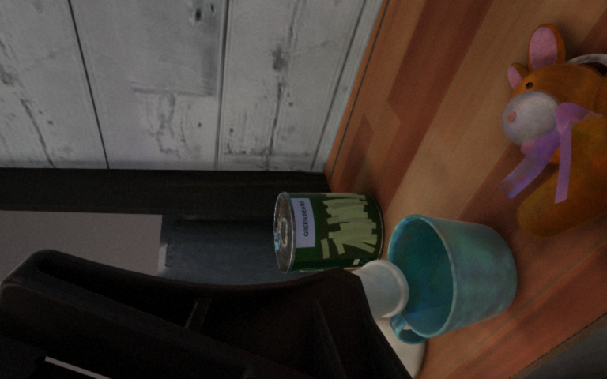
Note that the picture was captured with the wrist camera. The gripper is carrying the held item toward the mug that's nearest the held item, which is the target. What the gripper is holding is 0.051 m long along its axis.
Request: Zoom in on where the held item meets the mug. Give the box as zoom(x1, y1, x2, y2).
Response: zoom(290, 139, 530, 379)
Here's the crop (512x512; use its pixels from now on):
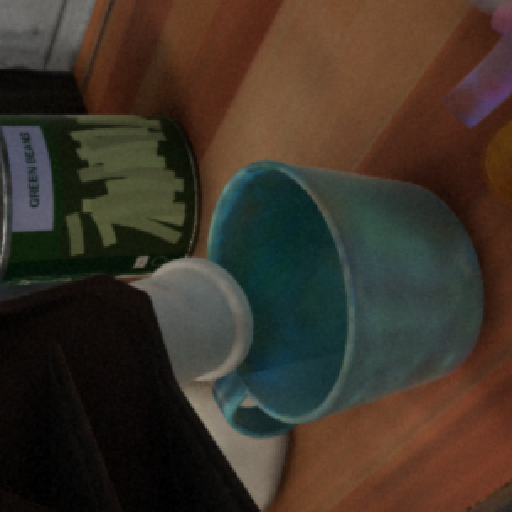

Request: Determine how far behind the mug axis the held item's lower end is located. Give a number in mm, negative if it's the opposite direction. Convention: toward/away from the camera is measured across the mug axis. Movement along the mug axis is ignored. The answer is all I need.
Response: 20

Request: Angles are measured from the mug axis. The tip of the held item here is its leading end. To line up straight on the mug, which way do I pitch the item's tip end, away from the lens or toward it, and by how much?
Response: Toward the lens, 30°

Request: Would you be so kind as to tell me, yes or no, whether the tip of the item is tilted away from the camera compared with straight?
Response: Yes
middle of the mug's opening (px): (267, 288)
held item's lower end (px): (200, 316)
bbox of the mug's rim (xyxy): [208, 168, 346, 415]
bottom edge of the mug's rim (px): (286, 415)
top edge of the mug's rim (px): (250, 170)
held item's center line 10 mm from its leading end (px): (178, 324)
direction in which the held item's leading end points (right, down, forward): [0.68, -0.01, 0.74]
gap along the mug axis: 8 mm
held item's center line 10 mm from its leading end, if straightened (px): (163, 319)
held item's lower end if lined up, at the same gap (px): (237, 290)
